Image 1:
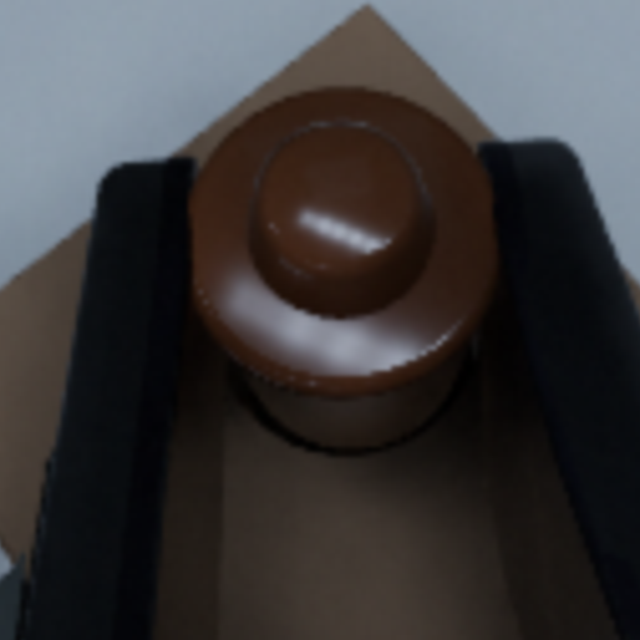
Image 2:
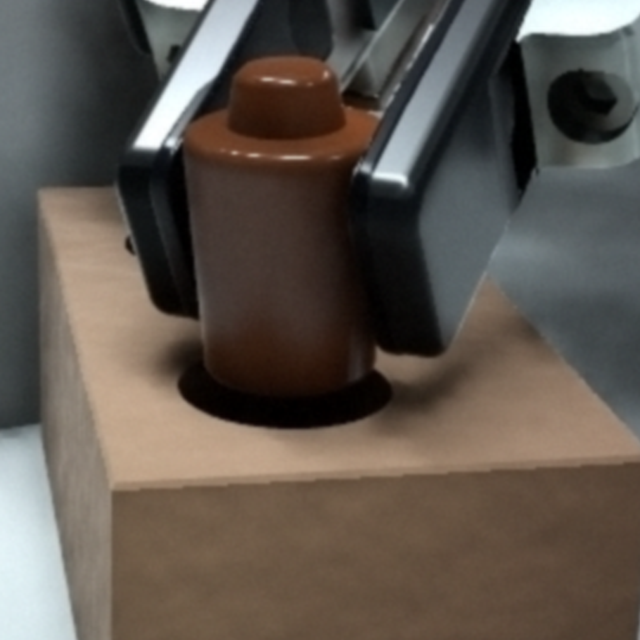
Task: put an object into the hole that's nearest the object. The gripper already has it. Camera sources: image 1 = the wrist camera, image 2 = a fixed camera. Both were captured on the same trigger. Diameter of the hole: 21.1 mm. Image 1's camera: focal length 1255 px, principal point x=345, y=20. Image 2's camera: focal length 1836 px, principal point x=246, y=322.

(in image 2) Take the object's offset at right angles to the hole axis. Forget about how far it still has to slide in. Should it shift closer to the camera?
Yes

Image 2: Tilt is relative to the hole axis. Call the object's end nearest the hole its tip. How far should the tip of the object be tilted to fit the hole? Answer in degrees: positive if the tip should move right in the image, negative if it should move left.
-3°

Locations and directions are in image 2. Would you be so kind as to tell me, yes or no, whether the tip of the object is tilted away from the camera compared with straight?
Yes

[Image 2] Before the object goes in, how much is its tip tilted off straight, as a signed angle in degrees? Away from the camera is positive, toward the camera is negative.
+2°
